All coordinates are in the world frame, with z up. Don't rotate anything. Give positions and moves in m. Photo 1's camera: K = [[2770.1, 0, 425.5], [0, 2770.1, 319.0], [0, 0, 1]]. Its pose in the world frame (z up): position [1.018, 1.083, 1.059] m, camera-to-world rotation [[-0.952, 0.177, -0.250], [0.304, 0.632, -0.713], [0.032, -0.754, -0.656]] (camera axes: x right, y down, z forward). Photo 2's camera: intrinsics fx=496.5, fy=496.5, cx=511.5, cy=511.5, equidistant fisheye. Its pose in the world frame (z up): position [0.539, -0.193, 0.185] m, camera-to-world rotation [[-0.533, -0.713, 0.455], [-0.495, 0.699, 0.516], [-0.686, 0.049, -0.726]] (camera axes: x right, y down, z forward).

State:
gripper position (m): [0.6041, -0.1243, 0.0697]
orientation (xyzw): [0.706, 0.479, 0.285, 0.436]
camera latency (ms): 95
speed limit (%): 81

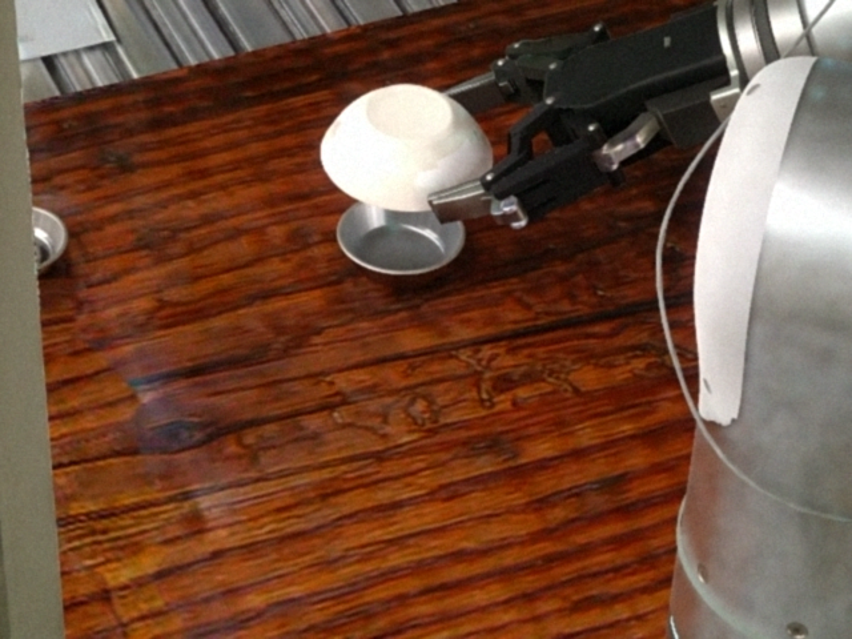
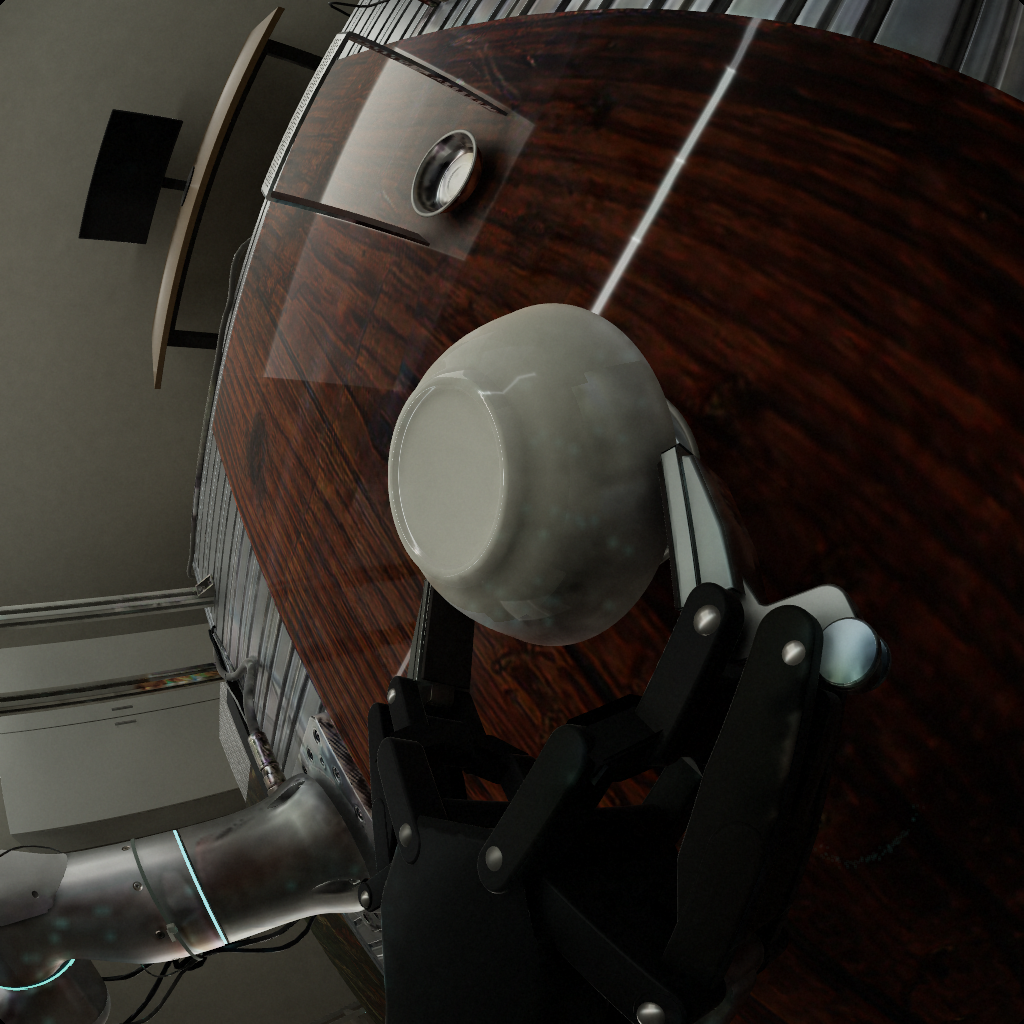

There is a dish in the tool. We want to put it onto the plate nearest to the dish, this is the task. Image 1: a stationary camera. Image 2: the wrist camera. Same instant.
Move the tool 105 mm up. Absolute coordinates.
[0.6041, -0.1243, 0.1747]

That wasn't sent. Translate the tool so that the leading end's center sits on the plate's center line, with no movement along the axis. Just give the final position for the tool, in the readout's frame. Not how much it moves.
[0.6074, -0.1199, 0.0697]
